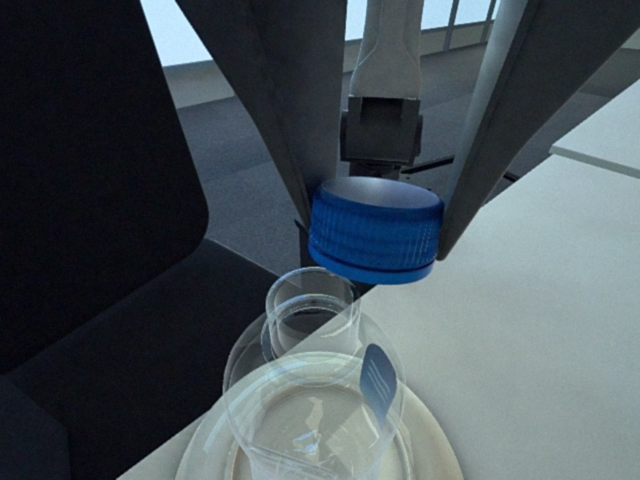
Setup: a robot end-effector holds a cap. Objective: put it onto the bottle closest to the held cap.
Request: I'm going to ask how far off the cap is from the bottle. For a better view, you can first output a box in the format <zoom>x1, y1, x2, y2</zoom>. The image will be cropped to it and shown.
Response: <zoom>130, 110, 500, 480</zoom>
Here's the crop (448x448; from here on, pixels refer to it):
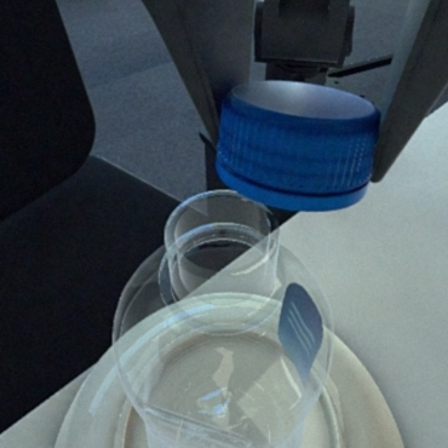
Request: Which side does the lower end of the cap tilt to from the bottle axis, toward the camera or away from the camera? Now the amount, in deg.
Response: 16° toward
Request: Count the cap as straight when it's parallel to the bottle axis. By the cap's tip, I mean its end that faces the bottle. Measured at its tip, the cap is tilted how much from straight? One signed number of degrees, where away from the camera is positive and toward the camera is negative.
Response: -16°
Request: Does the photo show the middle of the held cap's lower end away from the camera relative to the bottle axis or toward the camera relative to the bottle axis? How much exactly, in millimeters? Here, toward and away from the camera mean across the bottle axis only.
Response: 5 mm away
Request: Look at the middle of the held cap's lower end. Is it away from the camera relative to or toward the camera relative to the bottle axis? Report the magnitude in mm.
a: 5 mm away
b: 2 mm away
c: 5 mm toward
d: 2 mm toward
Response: a
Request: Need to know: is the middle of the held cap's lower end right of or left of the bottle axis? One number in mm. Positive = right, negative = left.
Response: 14
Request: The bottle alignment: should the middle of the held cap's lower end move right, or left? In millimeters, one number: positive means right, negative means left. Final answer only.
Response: -14
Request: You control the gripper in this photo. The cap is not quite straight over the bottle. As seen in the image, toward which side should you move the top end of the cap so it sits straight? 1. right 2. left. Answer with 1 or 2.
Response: 2
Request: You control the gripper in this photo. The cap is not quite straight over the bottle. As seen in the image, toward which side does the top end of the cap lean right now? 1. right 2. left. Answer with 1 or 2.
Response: 1
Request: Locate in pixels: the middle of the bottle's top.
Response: (222, 229)
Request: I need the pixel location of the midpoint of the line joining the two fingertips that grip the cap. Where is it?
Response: (300, 161)
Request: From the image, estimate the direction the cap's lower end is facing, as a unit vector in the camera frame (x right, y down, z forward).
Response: [-0.09, 0.91, 0.40]
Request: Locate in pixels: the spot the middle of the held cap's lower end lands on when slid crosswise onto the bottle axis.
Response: (221, 183)
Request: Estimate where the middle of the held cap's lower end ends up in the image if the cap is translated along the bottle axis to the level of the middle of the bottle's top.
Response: (284, 218)
